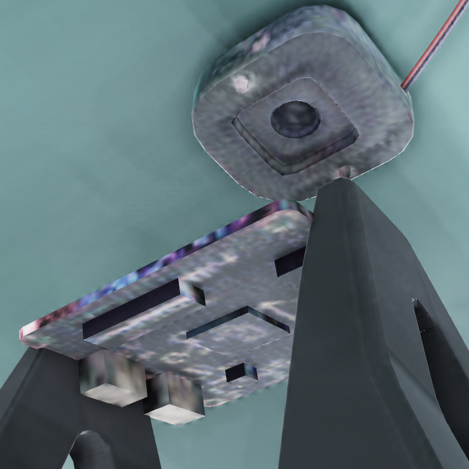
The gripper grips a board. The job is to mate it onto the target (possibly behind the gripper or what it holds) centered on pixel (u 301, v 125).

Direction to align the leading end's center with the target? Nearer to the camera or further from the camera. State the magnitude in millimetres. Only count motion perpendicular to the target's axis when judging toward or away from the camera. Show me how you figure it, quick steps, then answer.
Leading end at (239, 313), target at (301, 125)
Gap along the axis ≈ 23.5 mm
Pushed straight on, it lands at (246, 183)
Its miss has a component of 59.2 px further from the camera
Scale that way ≈ 5.69 px/mm
Offset = 59.2 / 5.69 = 10.4 mm
So: 10.4 mm nearer
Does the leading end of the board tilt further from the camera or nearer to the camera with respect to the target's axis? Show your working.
If it were straight, the board would be seen about 50° from end-on
It's seen about 65° from end-on
Its rear end leans 65 - 50 = 15° further from the camera, so its leading end points nearer to the camera
So: nearer
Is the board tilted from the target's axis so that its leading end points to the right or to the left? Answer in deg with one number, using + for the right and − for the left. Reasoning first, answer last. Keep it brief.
Leading end at (239, 313)
10 mm back along its center line: (251, 391)
If it were straight, that would be at (235, 381)
The difference has a component of 16.0 px to the right
At about 8.73 px/mm, that's 16.0 / 8.73 = 1.8 mm
Its rear end leans asin(1.8 / 10) = 10° that way, so its leading end points to the left
So: -10
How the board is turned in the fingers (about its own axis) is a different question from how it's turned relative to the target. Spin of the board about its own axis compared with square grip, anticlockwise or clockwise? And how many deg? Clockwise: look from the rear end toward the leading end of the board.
1° anticlockwise
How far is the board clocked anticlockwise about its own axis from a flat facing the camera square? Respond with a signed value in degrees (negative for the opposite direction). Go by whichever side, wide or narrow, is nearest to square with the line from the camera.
31
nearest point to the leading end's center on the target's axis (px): (302, 256)
